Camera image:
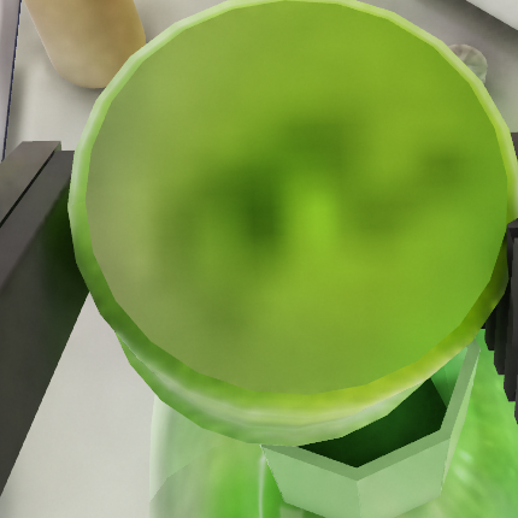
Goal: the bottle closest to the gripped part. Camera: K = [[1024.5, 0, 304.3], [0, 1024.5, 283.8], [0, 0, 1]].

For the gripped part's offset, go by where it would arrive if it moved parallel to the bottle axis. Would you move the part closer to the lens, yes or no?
Yes

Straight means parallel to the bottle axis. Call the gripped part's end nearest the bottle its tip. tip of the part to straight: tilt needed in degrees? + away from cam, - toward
-13°

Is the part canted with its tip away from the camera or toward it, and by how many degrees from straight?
Tip away from the camera, 13°

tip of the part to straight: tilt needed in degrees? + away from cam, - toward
-13°

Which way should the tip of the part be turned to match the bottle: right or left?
Right

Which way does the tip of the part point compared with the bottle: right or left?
Left

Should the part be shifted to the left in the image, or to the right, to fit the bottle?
It should be shifted to the right.

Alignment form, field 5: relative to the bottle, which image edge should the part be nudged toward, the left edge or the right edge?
Right edge
